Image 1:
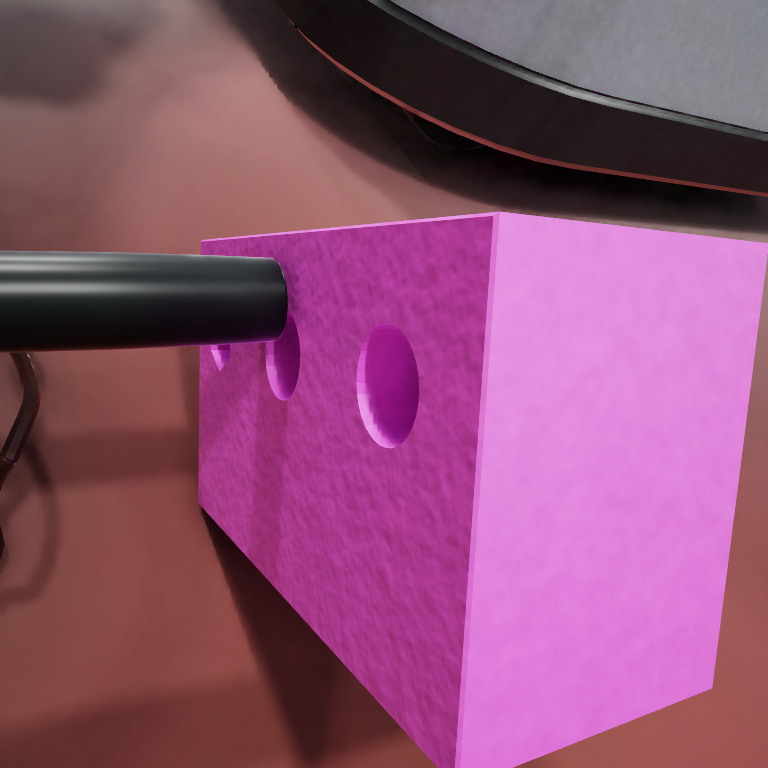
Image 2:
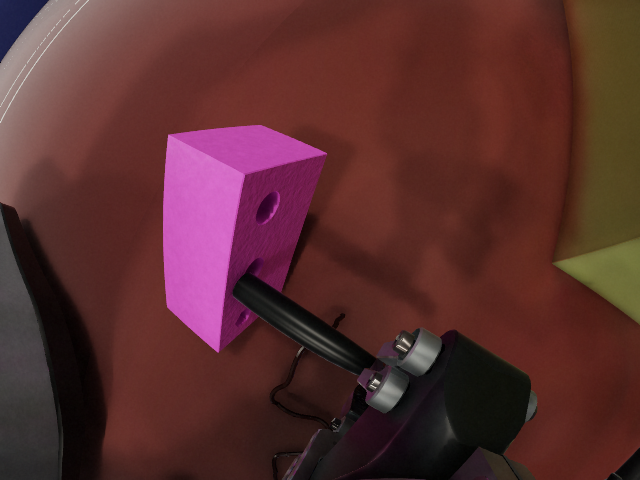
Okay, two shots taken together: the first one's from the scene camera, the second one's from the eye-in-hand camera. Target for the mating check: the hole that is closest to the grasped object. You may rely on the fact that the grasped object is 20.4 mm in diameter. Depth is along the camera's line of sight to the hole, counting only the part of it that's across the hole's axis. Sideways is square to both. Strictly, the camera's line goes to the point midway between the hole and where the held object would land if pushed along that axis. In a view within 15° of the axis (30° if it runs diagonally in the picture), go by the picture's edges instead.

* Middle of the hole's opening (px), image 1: (281, 354)
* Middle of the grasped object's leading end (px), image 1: (274, 299)
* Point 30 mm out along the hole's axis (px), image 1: (149, 355)
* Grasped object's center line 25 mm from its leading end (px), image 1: (165, 300)
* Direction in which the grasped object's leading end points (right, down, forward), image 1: [0.89, -0.06, 0.46]
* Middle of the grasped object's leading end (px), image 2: (241, 284)
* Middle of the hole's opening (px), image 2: (253, 271)
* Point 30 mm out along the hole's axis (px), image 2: (289, 295)
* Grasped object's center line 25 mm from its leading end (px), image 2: (272, 306)
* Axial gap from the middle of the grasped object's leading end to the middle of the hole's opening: 1 mm
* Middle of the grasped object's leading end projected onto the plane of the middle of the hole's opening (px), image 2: (240, 283)
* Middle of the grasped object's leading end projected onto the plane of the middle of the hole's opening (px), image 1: (277, 300)
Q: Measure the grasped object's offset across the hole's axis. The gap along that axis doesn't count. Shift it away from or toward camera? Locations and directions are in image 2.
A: Away
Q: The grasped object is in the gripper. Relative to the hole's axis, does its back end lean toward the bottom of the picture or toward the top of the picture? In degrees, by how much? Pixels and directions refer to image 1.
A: 2.0° down
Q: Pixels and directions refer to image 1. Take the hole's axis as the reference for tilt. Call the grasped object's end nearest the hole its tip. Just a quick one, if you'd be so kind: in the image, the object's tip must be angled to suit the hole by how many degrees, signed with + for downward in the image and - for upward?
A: +2.0°
